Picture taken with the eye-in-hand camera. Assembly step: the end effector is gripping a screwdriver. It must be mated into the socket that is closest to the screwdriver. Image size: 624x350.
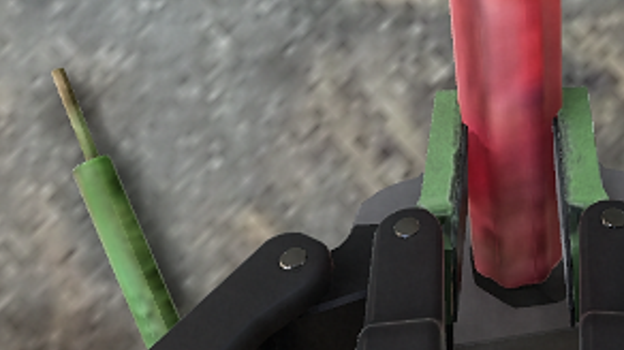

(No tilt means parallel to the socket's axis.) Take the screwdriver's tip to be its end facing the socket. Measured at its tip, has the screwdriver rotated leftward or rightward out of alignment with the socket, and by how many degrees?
Rightward, 4°
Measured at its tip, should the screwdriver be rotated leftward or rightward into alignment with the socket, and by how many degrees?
Leftward, 4°
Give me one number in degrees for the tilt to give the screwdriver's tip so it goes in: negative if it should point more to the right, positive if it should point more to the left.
+4°
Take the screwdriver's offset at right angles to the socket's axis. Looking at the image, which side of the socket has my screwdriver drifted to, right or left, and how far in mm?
Left, 2.2 mm
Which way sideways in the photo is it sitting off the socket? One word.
left
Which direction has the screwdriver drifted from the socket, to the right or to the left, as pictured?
It has drifted to the left.
